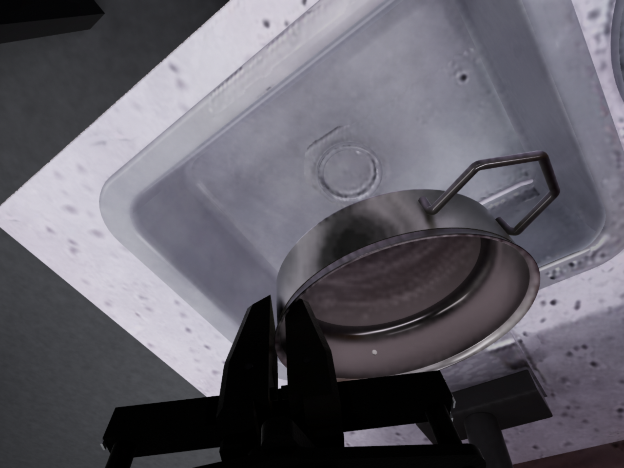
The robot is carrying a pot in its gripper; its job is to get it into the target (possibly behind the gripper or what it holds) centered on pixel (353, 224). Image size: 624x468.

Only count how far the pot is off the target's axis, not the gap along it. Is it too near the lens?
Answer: Yes
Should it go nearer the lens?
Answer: No
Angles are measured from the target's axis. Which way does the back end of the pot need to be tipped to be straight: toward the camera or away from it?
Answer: The back end needs to be tipped toward the camera.
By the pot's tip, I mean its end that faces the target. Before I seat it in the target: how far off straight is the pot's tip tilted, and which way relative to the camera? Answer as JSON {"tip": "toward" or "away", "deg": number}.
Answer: {"tip": "toward", "deg": 14.5}
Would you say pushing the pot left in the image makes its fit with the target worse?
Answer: No
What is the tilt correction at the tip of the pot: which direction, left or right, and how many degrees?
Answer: Right, 12.0°
